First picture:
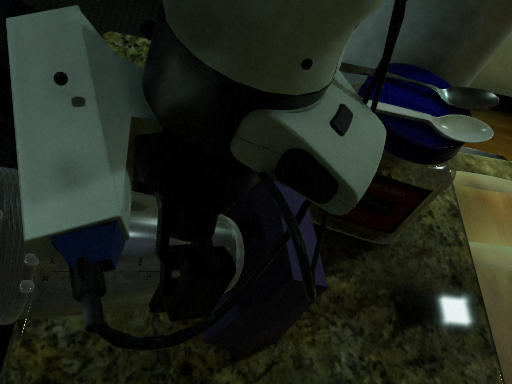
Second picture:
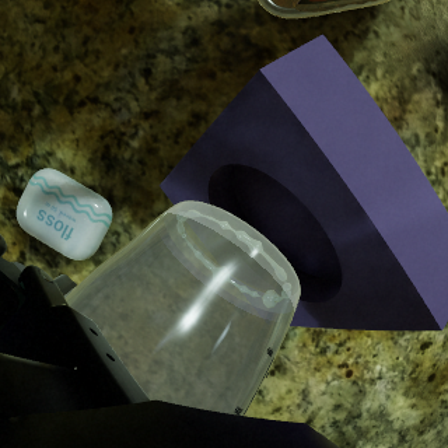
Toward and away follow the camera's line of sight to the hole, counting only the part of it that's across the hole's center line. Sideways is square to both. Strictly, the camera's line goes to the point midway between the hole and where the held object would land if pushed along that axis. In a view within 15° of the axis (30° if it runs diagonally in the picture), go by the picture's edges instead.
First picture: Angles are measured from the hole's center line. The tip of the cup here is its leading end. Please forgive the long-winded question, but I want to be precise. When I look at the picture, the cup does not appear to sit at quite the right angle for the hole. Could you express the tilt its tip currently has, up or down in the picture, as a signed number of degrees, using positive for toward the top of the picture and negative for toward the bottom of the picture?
+8.1°
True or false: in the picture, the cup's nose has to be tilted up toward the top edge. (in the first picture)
False
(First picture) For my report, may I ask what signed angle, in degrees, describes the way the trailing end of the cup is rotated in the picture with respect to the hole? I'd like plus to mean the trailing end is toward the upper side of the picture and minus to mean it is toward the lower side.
-8.1°
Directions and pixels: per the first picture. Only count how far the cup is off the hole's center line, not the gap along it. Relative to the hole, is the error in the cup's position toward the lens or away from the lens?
Away from the lens
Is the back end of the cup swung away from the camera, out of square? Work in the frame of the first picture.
No
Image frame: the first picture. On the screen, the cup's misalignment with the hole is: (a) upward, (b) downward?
(b) downward
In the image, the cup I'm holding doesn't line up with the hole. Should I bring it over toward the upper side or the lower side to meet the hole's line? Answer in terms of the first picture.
upper
